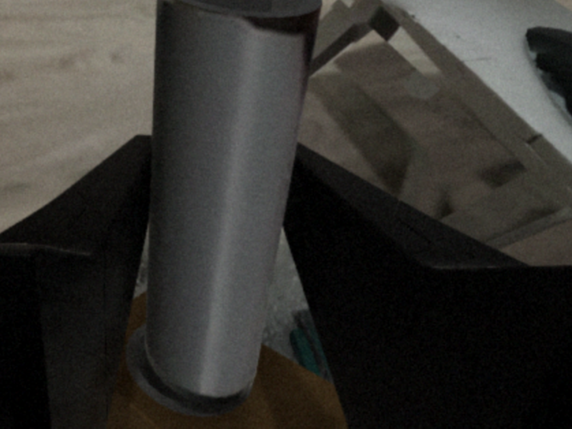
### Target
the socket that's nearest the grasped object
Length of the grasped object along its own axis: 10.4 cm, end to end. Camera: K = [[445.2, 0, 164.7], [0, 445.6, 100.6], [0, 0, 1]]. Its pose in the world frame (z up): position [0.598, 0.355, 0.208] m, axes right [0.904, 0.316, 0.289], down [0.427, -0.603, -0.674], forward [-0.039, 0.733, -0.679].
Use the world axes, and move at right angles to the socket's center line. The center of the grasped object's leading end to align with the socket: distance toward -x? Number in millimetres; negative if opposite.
+3.0
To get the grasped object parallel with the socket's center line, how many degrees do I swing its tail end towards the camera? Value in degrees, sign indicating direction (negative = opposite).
-12
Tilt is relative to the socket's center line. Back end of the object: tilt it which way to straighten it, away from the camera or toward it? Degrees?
Away from the camera, 12°
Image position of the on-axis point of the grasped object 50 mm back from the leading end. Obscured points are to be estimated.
[213, 206]
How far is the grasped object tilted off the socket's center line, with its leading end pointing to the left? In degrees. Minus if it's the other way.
+1
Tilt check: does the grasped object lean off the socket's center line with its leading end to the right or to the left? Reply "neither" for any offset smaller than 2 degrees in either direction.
neither
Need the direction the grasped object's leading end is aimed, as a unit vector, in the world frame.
[0.34, -0.28, -0.90]
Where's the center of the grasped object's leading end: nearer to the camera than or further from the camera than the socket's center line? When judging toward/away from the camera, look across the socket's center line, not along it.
nearer
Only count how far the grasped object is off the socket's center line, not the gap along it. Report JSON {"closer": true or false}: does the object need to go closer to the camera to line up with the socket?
{"closer": false}
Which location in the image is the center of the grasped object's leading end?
[198, 352]
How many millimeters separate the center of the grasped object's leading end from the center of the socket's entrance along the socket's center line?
7.7 mm
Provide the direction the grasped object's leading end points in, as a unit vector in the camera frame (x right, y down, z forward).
[-0.04, 0.92, 0.39]
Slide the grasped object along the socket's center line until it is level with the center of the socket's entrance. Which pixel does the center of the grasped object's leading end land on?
[197, 375]
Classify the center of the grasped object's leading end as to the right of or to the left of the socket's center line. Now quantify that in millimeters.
right, 3.1 mm
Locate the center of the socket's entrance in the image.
[187, 360]
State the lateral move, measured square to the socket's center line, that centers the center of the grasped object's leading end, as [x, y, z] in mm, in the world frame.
[-3.0, 4.0, -3.6]
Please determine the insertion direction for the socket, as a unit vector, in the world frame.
[0.37, -0.46, -0.81]
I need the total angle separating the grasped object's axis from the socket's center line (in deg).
12 degrees
